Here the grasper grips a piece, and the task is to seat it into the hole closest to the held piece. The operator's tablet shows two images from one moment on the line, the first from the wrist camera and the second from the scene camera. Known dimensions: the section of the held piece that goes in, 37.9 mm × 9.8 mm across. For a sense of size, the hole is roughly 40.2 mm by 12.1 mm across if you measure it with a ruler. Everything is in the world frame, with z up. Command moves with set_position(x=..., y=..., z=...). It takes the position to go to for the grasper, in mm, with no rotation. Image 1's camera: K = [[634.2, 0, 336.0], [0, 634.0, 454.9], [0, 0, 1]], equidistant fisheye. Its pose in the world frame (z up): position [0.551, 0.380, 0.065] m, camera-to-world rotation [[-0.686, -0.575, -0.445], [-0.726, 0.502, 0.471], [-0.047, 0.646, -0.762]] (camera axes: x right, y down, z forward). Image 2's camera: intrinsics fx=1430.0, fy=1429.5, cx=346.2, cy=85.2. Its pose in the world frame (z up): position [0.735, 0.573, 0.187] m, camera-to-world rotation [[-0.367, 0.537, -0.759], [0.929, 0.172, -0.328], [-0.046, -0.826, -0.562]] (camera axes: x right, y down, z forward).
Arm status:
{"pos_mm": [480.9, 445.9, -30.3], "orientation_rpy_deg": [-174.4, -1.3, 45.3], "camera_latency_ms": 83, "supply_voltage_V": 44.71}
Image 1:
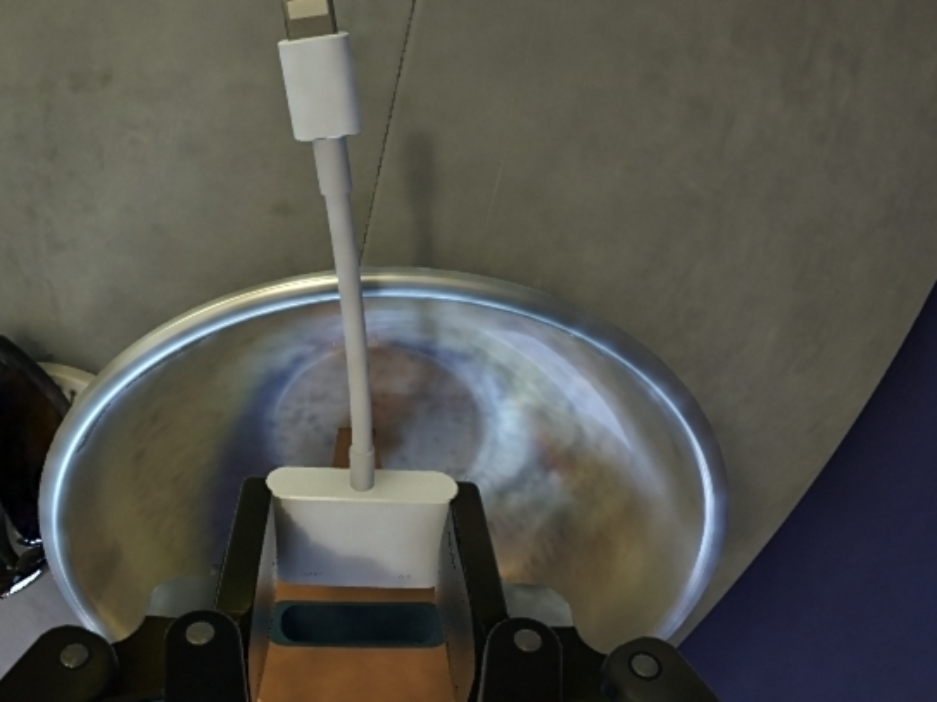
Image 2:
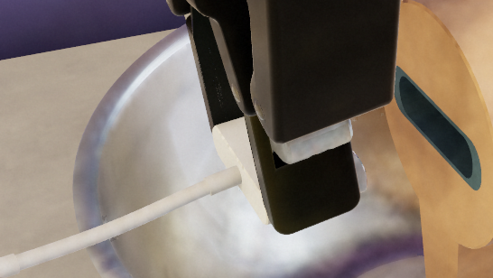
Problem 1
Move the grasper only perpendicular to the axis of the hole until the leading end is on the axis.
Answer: set_position(x=480.7, y=445.6, z=-35.2)
